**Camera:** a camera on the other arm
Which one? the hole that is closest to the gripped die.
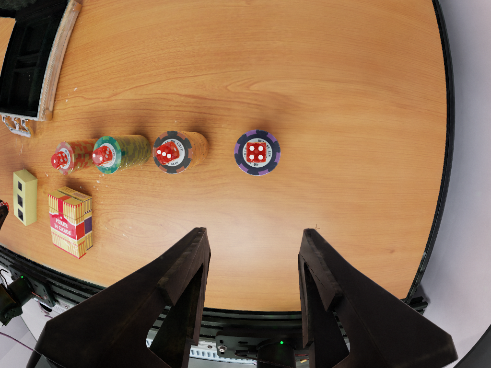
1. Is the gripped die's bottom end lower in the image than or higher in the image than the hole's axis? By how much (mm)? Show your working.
Leading end at x=7, y=206, hole at x=20, y=200
Gap along the axis ≈ 32.8 mm
Pushed straight in, it lands at x=19, y=201
Its miss has a component of 0.7 px toward the bottom of the picture
Scale that way ≈ 0.53 px/mm
Offset = 0.7 / 0.53 = 1.3 mm
Answer: Lower, 1.3 mm
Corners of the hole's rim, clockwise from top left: x=17, y=194, x=22, y=198, x=22, y=207, x=17, y=203
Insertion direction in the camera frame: [0.06, -0.21, 0.98]
